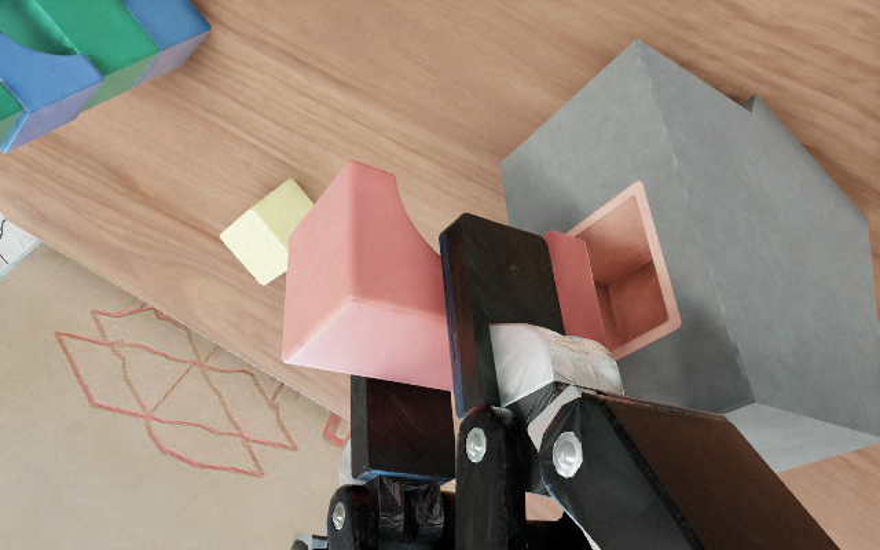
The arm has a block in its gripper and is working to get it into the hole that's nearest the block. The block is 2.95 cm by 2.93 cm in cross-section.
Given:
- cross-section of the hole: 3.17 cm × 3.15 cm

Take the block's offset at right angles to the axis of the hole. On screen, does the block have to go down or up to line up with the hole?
Up
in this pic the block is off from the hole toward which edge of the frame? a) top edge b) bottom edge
b
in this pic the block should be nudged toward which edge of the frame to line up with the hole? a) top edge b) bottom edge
a
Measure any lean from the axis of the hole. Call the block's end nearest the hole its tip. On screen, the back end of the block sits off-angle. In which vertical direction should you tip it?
Up
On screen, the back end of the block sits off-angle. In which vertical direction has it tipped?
Down
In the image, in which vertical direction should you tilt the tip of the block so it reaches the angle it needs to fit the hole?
Down
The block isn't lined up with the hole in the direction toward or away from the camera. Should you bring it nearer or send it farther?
Nearer
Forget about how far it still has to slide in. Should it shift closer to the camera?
Yes
